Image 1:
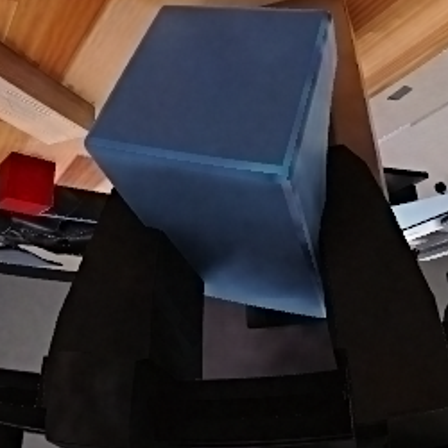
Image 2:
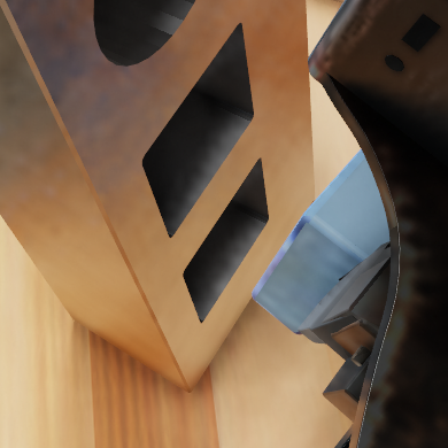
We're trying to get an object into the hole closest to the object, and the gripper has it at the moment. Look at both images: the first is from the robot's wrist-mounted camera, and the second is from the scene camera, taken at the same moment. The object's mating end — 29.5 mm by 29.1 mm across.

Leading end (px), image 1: (280, 249)
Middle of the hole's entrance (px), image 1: (297, 267)
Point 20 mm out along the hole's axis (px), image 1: (277, 257)
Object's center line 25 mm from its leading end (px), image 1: (258, 200)
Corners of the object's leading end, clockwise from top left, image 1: (238, 187), (353, 202), (329, 320), (202, 295)
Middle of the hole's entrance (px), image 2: (203, 135)
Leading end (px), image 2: (319, 205)
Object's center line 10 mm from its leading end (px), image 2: (369, 242)
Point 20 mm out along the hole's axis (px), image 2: (303, 183)
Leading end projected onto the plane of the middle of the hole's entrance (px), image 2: (199, 146)
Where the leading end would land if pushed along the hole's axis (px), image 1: (303, 262)
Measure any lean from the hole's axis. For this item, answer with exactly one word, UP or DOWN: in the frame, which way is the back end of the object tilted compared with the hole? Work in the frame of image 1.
UP
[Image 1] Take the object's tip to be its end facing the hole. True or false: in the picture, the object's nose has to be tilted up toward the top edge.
True
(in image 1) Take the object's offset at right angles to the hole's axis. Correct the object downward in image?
Yes
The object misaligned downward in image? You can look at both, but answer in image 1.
No
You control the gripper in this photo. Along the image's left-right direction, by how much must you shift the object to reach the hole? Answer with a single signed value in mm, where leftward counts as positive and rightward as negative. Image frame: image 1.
+1.7 mm
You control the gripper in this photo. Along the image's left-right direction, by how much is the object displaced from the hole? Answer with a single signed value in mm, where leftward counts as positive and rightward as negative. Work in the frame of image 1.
-1.7 mm
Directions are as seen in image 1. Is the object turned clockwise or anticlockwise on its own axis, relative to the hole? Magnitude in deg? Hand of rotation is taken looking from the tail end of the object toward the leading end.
Clockwise, 17°
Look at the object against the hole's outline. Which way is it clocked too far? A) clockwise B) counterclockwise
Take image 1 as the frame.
A
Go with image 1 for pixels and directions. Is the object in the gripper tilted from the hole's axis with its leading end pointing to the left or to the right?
Left
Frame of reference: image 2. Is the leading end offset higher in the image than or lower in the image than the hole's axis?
Lower
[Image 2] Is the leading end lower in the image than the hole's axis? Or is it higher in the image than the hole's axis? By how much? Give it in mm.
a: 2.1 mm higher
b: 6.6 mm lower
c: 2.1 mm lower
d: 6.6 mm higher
c
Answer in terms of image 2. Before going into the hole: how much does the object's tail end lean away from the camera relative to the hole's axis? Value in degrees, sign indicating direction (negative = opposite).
9
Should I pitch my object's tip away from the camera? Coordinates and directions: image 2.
Yes.
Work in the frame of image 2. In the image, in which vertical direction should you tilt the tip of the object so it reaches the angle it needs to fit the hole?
Down
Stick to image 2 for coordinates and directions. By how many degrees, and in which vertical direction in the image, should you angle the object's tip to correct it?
12° down
